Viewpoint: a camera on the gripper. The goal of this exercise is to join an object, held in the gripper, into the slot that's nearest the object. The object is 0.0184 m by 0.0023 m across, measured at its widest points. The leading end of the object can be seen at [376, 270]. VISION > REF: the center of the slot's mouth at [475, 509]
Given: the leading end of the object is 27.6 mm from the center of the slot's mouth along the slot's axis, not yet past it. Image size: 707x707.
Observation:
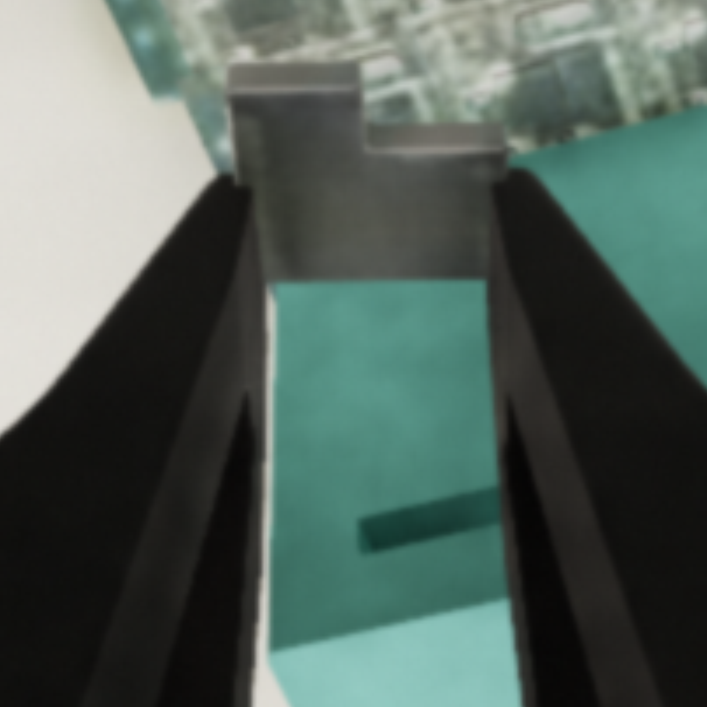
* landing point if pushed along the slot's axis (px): [478, 527]
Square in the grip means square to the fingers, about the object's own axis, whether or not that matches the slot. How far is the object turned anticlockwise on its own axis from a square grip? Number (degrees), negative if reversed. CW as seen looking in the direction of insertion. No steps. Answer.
0
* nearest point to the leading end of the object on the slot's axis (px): [373, 253]
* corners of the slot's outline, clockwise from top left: [357, 518], [591, 463], [598, 500], [358, 556]
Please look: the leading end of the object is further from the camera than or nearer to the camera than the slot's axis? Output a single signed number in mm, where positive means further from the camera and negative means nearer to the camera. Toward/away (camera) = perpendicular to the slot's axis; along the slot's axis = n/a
-2
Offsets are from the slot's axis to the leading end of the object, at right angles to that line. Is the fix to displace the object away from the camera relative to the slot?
Yes
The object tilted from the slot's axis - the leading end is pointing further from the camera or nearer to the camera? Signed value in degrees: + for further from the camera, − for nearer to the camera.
14
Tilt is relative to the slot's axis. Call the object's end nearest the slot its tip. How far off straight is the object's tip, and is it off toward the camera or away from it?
14°, away from the camera
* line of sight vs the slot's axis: 41 degrees
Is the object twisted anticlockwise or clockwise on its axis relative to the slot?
clockwise
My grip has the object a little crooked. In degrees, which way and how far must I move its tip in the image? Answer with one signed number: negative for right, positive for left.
-12°
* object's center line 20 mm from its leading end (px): [366, 76]
